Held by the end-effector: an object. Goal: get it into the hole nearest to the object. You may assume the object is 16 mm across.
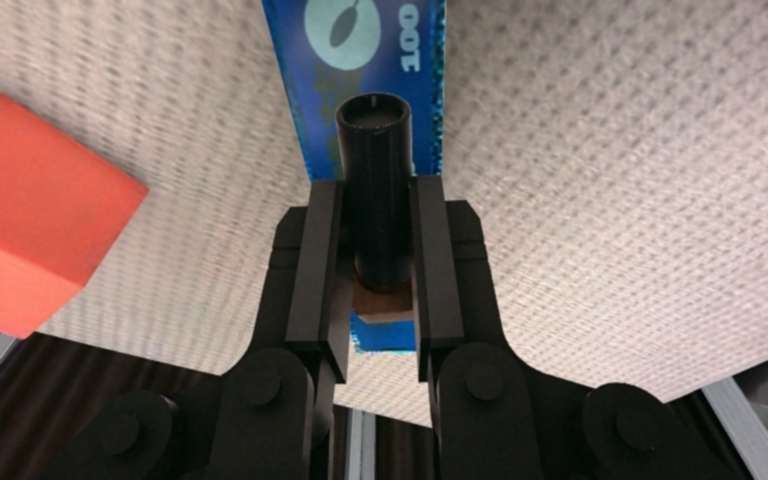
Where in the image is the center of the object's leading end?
(385, 262)
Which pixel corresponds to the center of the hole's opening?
(385, 259)
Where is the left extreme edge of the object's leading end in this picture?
(355, 263)
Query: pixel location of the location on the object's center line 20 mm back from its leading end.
(381, 206)
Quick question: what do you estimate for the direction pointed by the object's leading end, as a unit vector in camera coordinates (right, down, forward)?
[0.06, 0.67, 0.74]
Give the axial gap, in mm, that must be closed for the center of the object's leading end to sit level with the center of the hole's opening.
Can't tell exactly when looking along the axis: roughly 0 to 9 mm. A side view would settle it.
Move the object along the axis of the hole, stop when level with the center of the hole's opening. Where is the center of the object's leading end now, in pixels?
(386, 266)
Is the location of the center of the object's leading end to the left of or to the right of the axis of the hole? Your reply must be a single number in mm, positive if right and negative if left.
+0.3
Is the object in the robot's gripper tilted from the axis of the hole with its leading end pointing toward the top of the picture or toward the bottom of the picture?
down
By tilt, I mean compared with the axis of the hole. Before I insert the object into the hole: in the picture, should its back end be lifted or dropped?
Dropped
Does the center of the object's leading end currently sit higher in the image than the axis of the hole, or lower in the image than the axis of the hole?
lower
